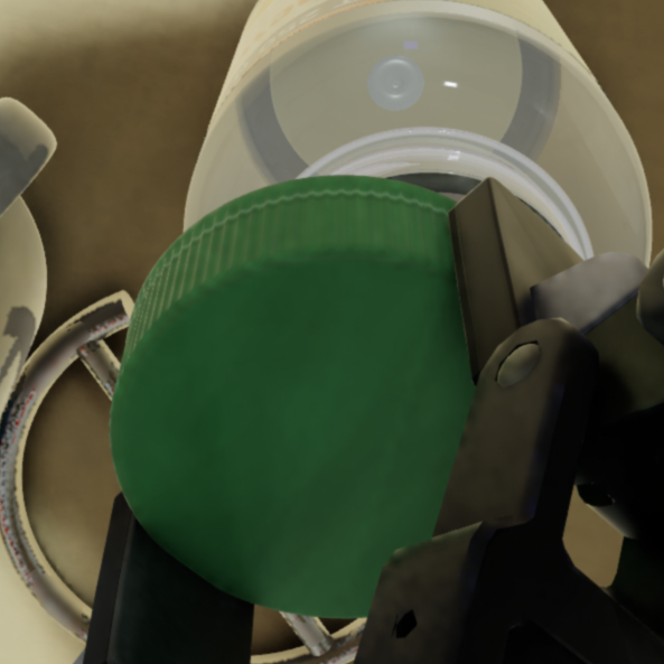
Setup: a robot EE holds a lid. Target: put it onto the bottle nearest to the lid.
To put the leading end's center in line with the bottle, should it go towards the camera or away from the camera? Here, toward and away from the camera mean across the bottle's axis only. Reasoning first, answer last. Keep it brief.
Leading end at x=341, y=367, bottle at x=423, y=328
Gap along the axis ≈ 17.2 mm
Pushed straight on, it lands at x=342, y=316
Its miss has a component of 16.0 px towards the camera
Scale that way ≈ 6.17 px/mm
Offset = 16.0 / 6.17 = 2.6 mm
Final answer: Away

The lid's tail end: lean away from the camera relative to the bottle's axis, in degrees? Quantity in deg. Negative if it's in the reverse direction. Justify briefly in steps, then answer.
If it were straight, the lid would be seen about 26° from end-on
It's seen about 35° from end-on
Its tail end leans 35 - 26 = 9° away from the camera, so its leading end points towards the camera
Final answer: 9

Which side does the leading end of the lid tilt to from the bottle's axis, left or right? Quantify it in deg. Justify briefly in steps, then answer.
Leading end at x=341, y=367
10 mm back along its center line: x=341, y=411
If it were straight, that would be at x=340, y=401
The difference has a component of 0.3 px right
At about 7.72 px/mm, that's 0.3 / 7.72 = 0.0 mm
Its tail end leans asin(0.0 / 10) = 0° that way
Final answer: 0°
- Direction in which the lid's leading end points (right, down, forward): [0.05, -0.54, 0.84]
